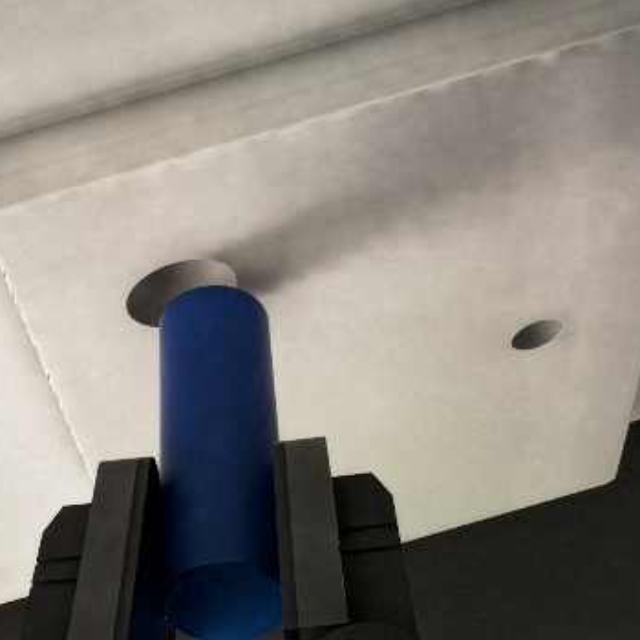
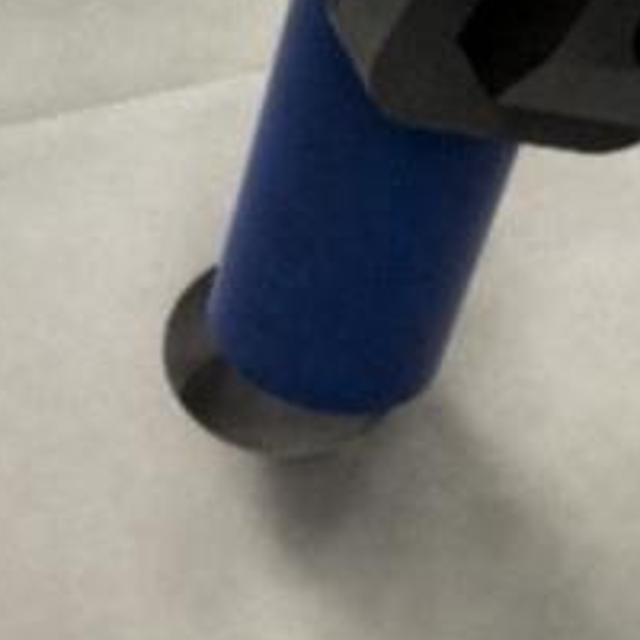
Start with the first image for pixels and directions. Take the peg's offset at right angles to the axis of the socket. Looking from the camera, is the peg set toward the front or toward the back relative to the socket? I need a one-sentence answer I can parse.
It is set toward the front.
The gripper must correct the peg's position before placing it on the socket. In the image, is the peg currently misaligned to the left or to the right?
To the right
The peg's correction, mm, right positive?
-3.2 mm
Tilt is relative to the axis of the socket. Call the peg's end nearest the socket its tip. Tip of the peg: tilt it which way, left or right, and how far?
10.5° to the left
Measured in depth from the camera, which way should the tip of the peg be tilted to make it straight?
Toward the camera
